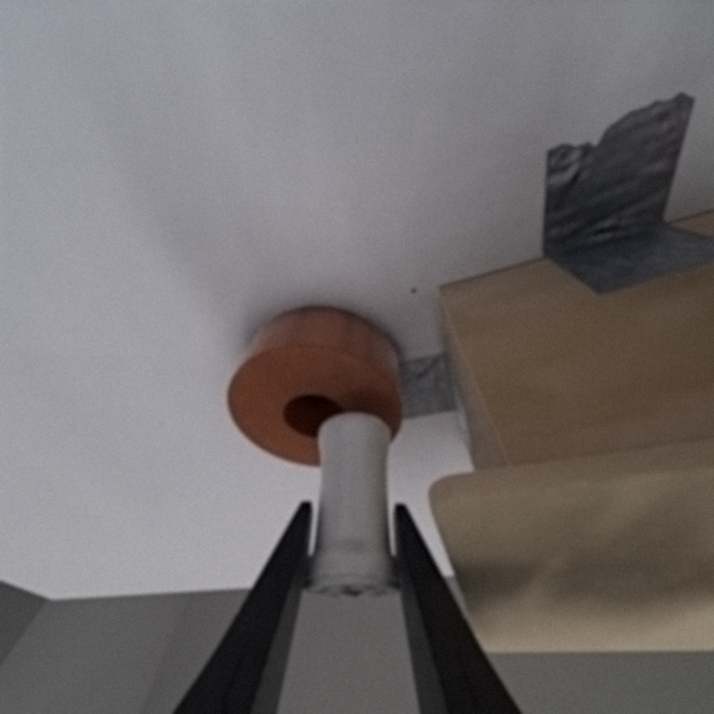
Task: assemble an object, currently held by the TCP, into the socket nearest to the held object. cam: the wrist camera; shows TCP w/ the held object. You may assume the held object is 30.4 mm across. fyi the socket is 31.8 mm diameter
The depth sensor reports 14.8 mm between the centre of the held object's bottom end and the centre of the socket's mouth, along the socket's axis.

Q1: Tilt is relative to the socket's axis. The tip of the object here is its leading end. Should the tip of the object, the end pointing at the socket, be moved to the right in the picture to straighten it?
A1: Yes

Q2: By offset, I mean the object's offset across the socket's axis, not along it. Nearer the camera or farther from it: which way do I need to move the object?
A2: Farther from it.

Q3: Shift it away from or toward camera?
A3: Away

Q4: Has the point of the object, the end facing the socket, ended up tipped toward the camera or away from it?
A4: Toward the camera

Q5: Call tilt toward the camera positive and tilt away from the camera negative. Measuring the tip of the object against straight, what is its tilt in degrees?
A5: +8°

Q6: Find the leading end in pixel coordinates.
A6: (354, 431)

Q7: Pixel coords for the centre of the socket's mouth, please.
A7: (314, 417)

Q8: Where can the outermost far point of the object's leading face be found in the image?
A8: (350, 448)

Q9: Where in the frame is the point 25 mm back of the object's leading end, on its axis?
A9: (353, 490)

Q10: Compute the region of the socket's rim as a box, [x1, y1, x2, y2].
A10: [282, 394, 346, 438]

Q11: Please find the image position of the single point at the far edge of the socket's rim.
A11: (313, 437)

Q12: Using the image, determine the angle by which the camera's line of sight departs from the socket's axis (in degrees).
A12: 49

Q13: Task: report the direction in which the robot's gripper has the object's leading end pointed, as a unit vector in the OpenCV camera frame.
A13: [0.01, -0.71, 0.71]

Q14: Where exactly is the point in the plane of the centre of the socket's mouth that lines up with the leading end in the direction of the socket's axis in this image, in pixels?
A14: (356, 406)
